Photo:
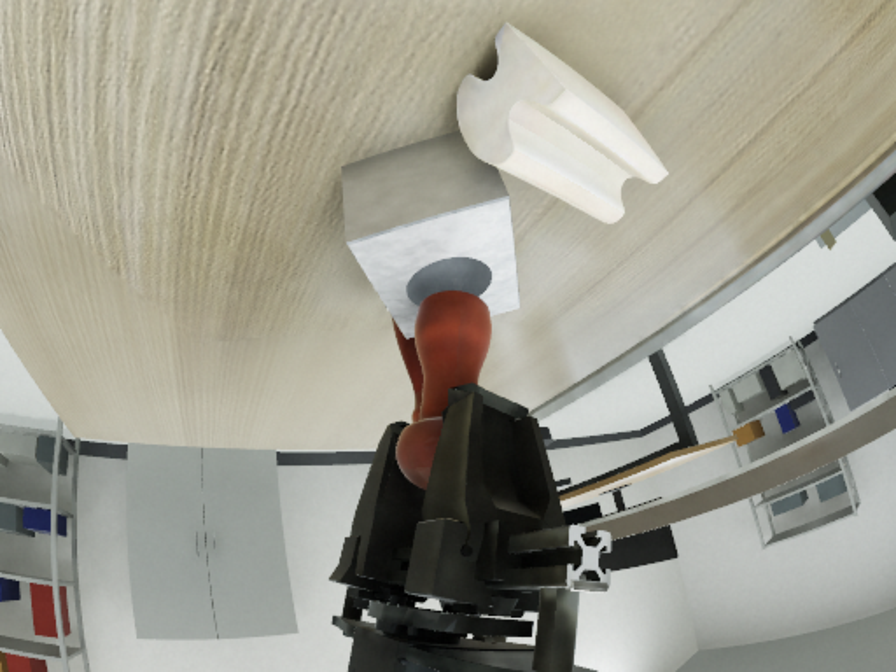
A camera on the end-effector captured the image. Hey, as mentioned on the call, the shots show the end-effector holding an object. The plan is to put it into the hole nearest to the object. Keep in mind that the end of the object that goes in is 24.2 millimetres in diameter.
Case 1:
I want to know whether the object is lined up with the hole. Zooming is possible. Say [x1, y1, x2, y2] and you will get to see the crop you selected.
[370, 200, 570, 400]
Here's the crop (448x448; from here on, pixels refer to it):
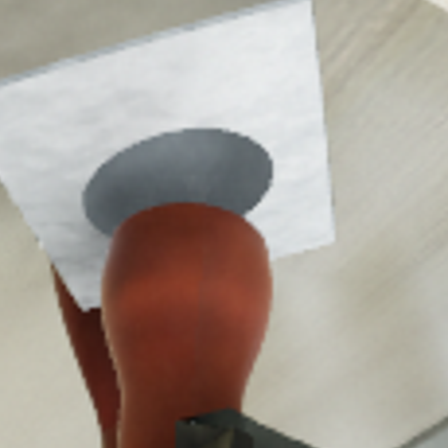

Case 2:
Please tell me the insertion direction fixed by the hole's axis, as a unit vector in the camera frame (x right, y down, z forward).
[-0.20, -0.86, 0.47]

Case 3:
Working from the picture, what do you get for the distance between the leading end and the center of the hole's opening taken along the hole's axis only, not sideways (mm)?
4.2

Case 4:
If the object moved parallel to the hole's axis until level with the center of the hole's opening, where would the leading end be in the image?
[182, 226]

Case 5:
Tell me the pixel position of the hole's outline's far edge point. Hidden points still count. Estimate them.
[191, 240]

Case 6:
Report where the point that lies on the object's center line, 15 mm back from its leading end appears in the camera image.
[184, 338]

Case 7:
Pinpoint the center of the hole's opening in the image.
[179, 190]

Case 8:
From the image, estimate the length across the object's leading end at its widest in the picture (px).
161

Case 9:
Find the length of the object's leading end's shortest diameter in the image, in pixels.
95

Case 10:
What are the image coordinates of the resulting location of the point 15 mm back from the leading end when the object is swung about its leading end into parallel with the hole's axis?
[210, 341]

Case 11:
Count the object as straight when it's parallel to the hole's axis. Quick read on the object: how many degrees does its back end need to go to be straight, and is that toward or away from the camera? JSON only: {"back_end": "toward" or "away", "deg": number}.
{"back_end": "away", "deg": 6}

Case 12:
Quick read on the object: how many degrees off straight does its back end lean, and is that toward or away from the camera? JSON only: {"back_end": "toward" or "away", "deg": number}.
{"back_end": "toward", "deg": 6}

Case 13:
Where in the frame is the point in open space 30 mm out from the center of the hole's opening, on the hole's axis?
[226, 385]

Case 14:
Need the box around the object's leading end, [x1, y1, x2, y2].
[108, 199, 268, 294]

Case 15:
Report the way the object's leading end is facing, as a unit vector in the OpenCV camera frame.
[0.04, -0.84, 0.54]

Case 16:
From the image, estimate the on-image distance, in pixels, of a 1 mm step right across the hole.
7.2

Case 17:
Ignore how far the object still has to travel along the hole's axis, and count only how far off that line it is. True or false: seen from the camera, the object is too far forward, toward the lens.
False

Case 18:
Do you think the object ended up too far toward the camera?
No

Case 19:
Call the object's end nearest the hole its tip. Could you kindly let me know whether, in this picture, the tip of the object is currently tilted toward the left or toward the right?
The tip is tilted toward the right.

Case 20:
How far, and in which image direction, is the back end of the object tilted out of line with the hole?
13° to the left
